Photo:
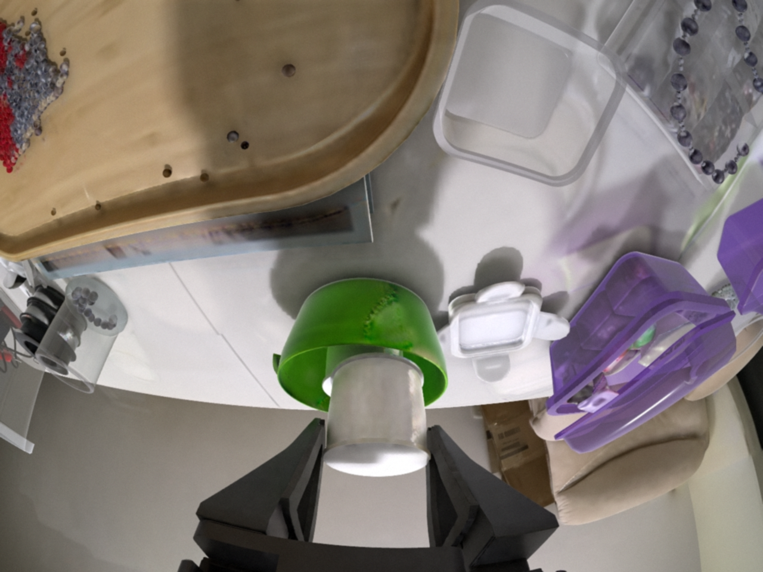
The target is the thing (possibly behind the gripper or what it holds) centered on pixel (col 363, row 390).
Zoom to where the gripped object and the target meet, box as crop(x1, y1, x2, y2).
crop(270, 320, 480, 530)
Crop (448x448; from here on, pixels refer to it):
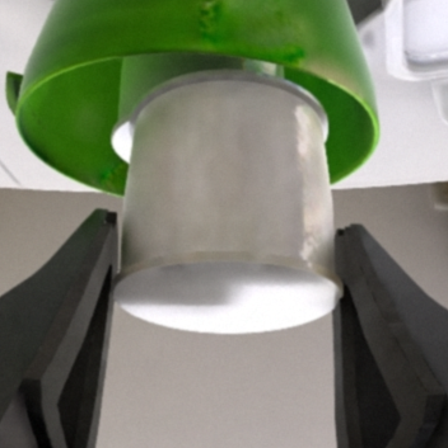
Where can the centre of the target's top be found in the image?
(199, 149)
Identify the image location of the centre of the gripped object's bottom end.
(228, 128)
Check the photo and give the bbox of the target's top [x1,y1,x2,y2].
[110, 108, 287, 182]
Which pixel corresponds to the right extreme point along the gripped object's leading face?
(326, 129)
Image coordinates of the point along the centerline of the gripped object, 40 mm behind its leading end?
(227, 279)
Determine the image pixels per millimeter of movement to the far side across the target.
1.5
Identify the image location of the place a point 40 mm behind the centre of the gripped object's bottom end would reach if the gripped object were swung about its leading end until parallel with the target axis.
(225, 285)
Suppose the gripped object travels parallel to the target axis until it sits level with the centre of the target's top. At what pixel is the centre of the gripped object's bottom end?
(228, 114)
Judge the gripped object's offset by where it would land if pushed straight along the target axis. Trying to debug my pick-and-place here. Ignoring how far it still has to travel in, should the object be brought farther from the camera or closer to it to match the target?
Farther
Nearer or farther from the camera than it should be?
nearer
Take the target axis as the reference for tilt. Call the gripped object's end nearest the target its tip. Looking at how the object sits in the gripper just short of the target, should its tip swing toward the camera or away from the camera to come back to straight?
Its tip should swing 6.9° toward the camera.
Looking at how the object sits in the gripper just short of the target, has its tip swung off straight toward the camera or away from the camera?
Its tip has swung 6.9° away from the camera.
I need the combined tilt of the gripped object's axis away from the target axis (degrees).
6.9 degrees
